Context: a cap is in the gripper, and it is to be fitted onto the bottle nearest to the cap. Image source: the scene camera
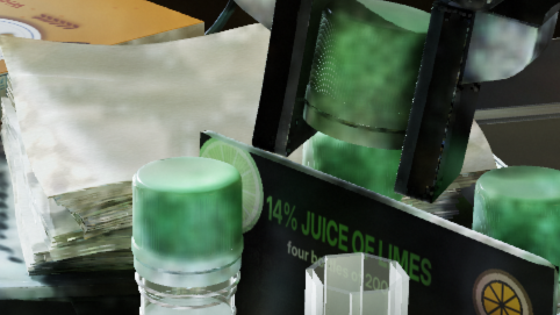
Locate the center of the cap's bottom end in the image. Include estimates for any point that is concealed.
x=365, y=126

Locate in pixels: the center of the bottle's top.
x=357, y=273

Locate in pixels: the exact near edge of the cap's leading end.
x=364, y=147

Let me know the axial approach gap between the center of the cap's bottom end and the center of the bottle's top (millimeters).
31.3

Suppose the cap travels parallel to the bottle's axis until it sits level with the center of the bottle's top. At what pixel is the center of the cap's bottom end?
x=360, y=273

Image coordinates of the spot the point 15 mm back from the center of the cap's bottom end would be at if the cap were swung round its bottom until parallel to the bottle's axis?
x=367, y=53

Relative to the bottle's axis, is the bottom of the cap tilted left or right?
Left

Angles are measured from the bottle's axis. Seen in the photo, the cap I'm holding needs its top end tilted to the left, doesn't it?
Yes

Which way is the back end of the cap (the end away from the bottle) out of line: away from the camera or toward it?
Away from the camera

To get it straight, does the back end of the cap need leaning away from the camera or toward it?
Toward the camera

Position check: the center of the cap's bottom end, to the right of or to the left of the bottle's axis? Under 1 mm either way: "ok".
ok
